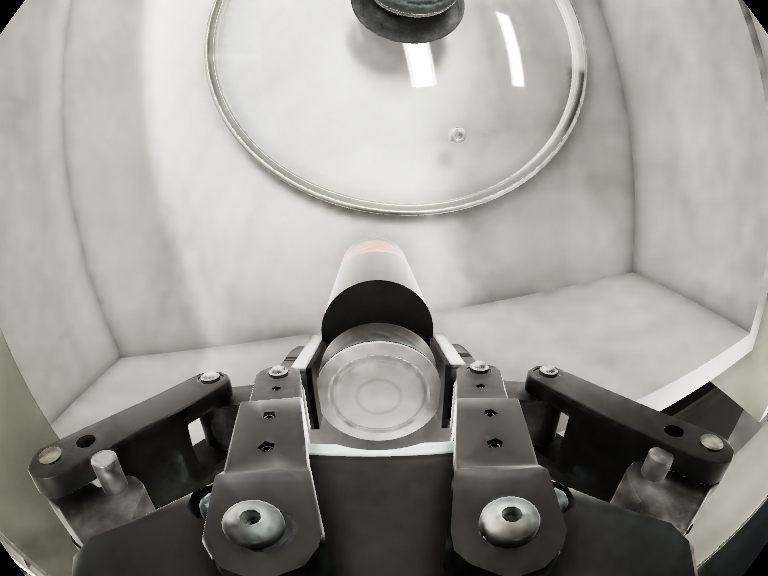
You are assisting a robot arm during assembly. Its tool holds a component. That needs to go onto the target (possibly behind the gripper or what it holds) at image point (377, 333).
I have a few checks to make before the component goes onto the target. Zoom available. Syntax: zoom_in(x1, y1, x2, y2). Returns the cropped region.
zoom_in(260, 180, 540, 460)
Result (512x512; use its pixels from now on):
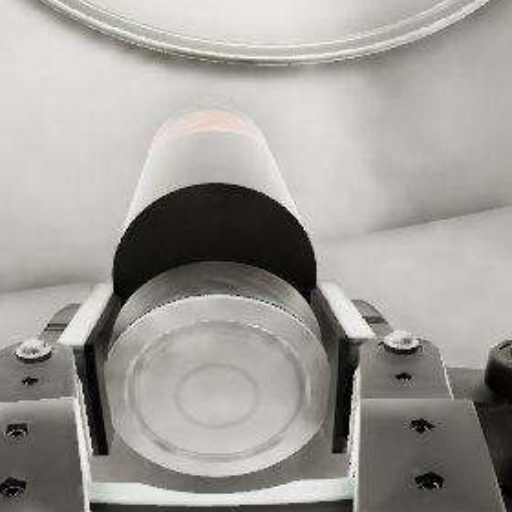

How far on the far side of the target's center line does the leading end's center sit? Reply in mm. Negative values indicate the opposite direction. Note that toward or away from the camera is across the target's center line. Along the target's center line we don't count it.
11.6

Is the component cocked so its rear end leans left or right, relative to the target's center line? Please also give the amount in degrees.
Left, 1°

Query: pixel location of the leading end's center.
[216, 355]

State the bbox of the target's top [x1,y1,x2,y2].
[112, 182, 318, 365]

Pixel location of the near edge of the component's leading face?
[211, 260]

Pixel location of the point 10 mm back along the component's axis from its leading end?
[217, 387]

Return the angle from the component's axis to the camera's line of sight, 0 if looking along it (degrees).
35°

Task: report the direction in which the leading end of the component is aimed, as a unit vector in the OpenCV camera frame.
[-0.03, -0.33, 0.94]

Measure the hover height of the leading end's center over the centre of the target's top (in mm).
8.5 mm

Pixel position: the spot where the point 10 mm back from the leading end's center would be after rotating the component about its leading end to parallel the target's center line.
[217, 387]

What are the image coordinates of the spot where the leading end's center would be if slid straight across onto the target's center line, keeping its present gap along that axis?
[216, 303]

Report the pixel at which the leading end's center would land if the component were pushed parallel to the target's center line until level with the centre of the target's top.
[215, 332]
